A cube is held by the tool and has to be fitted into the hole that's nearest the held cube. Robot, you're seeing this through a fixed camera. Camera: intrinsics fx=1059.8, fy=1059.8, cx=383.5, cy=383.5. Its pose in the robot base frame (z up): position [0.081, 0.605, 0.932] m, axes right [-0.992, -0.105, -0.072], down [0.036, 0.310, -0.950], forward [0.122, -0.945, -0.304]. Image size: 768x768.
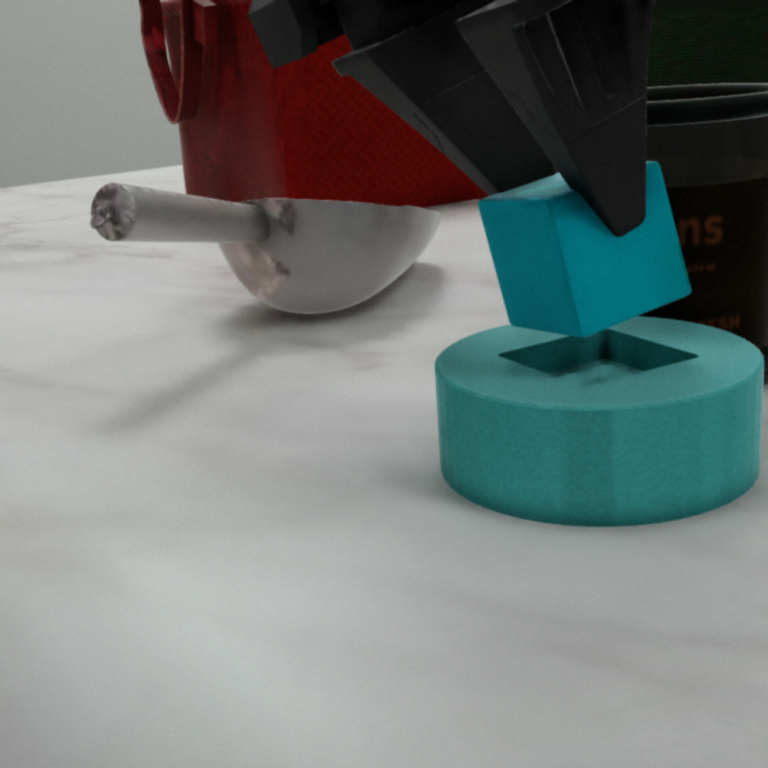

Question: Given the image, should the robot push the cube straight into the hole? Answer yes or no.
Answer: No. Tilt the cube's tail end 11 degrees right, pivoting on its leading end. Twist it 3 degrees counterclockwise, as seen from its tail end. Then push it straight in.
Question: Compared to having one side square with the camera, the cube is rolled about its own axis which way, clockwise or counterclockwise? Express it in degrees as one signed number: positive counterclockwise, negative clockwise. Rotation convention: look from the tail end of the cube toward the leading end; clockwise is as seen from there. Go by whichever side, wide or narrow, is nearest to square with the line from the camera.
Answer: +34
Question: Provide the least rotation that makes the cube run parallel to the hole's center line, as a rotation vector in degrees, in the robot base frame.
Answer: [0, -11, 0]
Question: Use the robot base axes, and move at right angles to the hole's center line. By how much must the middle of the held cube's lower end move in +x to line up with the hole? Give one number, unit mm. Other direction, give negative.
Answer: +0.9
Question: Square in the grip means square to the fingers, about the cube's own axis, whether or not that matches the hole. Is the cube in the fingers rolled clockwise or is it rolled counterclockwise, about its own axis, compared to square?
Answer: Clockwise
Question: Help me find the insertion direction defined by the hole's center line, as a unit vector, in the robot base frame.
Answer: [0.00, 0.00, -1.00]
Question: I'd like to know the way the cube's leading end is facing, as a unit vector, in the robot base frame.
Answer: [-0.19, 0.00, -0.98]
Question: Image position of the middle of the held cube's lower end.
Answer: x=597, y=311
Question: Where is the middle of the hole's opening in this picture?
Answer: x=594, y=354
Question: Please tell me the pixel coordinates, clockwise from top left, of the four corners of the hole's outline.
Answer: x=493, y=353, x=605, y=327, x=702, y=356, x=582, y=387
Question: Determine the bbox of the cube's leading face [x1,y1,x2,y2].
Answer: [506, 285, 695, 340]
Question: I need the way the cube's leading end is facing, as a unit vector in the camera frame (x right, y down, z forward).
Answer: [0.26, 0.93, 0.27]
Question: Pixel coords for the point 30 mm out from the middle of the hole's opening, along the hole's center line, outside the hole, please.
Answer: x=593, y=254
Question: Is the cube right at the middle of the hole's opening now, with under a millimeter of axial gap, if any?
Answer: No
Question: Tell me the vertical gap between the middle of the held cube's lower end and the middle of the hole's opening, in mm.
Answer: 13.3 mm
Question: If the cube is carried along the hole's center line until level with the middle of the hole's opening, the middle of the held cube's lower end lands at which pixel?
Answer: x=597, y=354
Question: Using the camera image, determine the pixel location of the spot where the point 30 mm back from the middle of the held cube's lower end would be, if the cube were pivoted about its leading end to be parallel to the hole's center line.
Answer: x=596, y=207
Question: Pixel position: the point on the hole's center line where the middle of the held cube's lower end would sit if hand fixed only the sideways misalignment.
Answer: x=593, y=311
